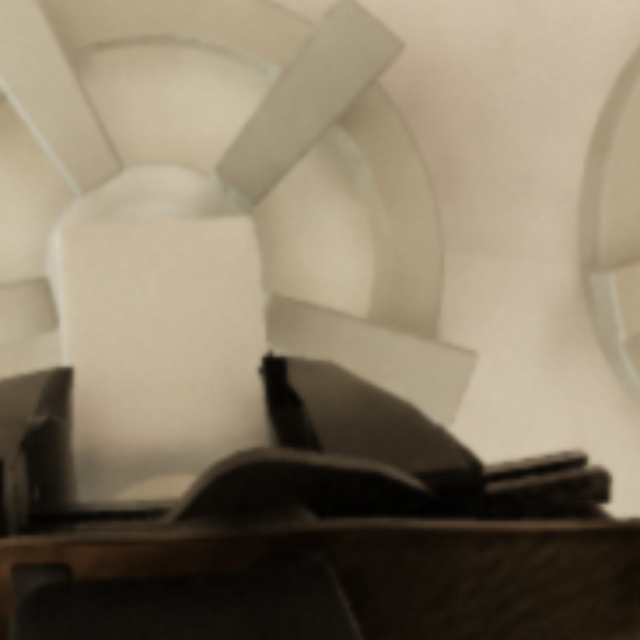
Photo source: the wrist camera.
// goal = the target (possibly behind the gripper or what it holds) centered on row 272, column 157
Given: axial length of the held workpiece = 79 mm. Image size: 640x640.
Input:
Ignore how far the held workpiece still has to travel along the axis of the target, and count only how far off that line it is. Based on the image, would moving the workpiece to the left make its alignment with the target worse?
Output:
Yes
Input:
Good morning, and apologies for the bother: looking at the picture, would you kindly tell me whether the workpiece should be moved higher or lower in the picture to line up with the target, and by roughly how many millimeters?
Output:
Higher, by 4 mm
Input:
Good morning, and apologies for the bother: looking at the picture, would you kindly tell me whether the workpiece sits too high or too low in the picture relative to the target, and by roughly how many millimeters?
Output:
Too low, by 4 mm
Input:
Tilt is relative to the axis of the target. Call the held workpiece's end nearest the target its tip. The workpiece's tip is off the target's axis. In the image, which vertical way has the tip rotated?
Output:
Up
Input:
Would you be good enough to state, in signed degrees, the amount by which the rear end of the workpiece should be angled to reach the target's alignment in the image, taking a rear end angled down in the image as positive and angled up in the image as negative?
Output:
-24°
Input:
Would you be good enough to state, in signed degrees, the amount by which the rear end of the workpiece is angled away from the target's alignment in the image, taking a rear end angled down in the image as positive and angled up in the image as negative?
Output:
+24°
